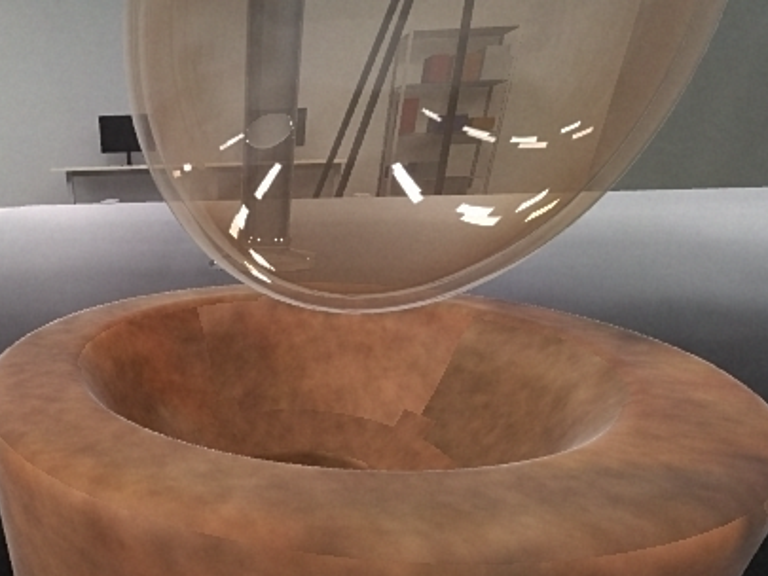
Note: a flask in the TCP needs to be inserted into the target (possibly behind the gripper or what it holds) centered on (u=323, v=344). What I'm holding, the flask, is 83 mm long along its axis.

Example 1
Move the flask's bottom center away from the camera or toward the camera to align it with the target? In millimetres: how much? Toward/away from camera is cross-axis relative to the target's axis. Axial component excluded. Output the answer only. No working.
toward, 2 mm

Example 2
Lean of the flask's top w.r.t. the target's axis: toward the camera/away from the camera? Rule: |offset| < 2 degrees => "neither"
neither

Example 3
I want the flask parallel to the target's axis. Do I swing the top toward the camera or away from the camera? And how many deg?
toward, 1.2 degrees

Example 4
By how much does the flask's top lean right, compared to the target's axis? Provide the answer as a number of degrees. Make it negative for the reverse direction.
0.8
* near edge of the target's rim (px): (305, 460)
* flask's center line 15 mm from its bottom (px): (364, 159)
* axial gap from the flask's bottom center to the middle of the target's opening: 4 mm
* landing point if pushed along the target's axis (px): (340, 341)
